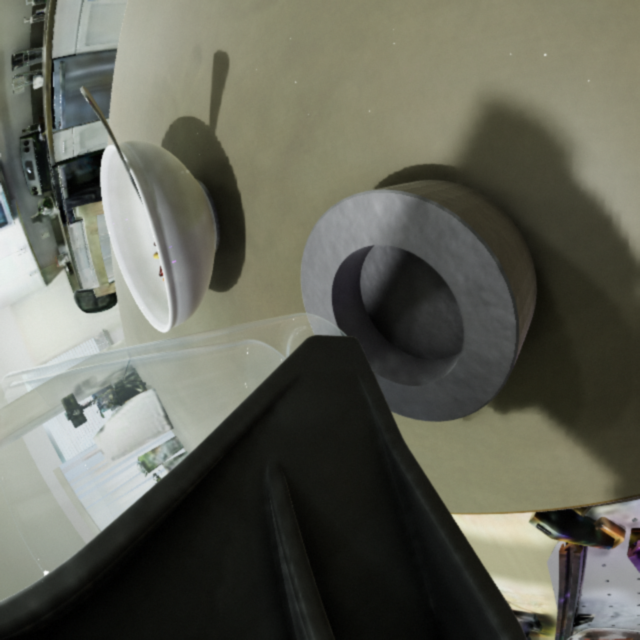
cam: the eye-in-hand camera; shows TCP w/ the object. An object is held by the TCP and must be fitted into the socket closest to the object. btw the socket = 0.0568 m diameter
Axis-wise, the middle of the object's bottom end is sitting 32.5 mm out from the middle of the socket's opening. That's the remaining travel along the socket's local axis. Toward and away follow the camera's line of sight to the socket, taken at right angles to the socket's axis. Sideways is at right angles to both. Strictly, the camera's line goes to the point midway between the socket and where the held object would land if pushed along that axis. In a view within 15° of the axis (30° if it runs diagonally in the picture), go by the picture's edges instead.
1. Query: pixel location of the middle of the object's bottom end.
(325, 384)

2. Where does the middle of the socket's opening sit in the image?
(390, 320)

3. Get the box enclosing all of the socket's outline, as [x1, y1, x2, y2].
[331, 244, 463, 385]

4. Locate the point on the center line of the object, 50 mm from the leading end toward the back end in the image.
(185, 462)

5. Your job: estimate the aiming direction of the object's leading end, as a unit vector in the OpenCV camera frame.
[0.74, -0.33, 0.59]

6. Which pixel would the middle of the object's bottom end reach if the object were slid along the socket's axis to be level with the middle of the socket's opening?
(381, 338)

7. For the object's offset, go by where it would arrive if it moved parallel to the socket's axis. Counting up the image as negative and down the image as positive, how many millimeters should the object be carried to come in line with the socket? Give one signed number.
-2.8 mm

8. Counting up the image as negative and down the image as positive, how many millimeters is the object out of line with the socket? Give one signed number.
+2.8 mm

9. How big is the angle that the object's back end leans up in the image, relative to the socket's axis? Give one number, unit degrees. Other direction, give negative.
+6.8

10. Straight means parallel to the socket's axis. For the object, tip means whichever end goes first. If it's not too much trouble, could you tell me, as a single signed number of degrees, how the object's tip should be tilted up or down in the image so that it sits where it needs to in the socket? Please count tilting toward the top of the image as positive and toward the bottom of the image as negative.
+6.8°

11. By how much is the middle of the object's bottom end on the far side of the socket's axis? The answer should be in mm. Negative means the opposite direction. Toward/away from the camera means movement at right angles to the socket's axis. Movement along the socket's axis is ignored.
+9.7
